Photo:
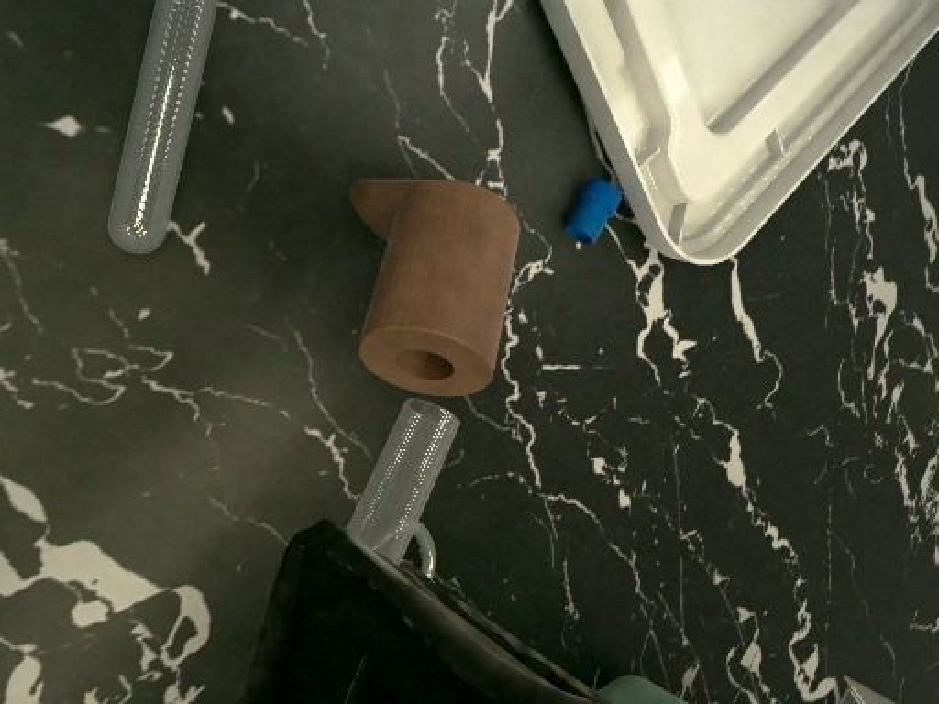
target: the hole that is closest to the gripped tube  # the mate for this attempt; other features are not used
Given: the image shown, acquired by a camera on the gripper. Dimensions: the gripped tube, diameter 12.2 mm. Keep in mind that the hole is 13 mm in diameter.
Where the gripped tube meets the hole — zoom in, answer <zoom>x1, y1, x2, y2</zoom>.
<zoom>300, 250, 590, 540</zoom>
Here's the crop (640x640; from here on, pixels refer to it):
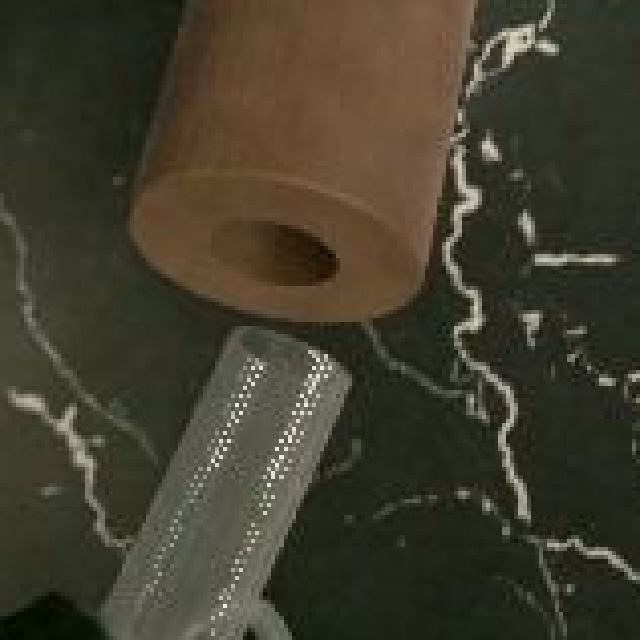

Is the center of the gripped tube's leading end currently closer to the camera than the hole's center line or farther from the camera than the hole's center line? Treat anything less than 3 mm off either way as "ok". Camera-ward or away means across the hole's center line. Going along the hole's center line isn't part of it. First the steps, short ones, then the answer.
Leading end at [291, 358], hole at [274, 254]
Gap along the axis ≈ 11.4 mm
Pushed straight in, it lands at [315, 252]
Its miss has a component of 10.7 px closer to the camera
Scale that way ≈ 4.65 px/mm
Offset = 10.7 / 4.65 = 2.3 mm
Answer: ok

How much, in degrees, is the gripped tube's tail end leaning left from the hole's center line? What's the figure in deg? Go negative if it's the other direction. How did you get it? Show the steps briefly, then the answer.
Leading end at [291, 358]
20 mm back along its center line: [203, 555]
If it were straight, that would be at [245, 562]
The difference has a component of 42.4 px left
At about 11.36 px/mm, that's 42.4 / 11.36 = 3.7 mm
Its tail end leans asin(3.7 / 20) = 11° that way, so its leading end points right
Answer: 11

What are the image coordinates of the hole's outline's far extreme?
[268, 282]

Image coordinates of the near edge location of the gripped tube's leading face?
[295, 339]

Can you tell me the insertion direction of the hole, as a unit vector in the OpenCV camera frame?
[0.18, -0.86, 0.48]

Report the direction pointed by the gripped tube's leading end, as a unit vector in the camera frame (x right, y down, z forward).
[0.37, -0.85, 0.37]
